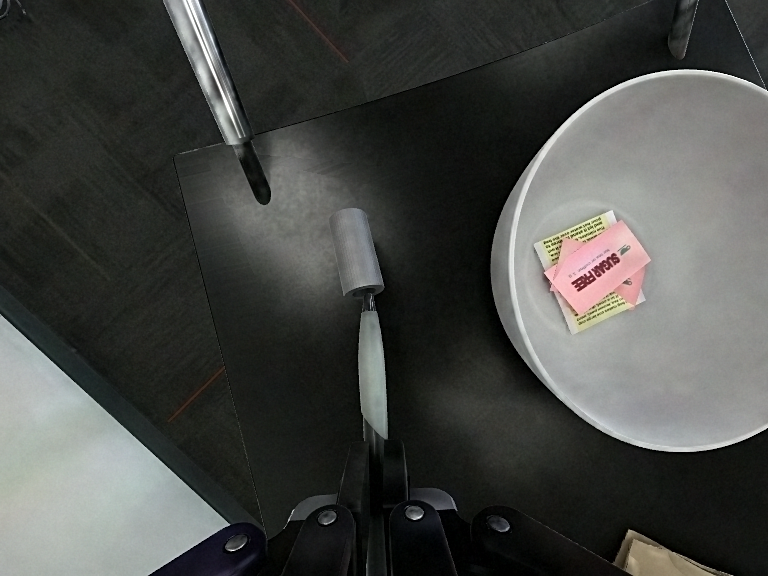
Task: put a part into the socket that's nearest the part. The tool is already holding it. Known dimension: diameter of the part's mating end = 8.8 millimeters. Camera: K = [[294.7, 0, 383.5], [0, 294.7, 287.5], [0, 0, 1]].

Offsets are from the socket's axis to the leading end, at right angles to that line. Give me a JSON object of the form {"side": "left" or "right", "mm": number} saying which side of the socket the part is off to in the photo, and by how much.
{"side": "right", "mm": 1.5}
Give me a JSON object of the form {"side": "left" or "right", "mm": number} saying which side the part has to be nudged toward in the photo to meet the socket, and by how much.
{"side": "left", "mm": 1.5}
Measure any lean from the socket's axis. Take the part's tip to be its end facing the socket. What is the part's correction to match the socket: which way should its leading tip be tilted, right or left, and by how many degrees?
Left, 10 degrees
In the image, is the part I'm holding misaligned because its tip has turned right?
Yes
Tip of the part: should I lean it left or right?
Left.
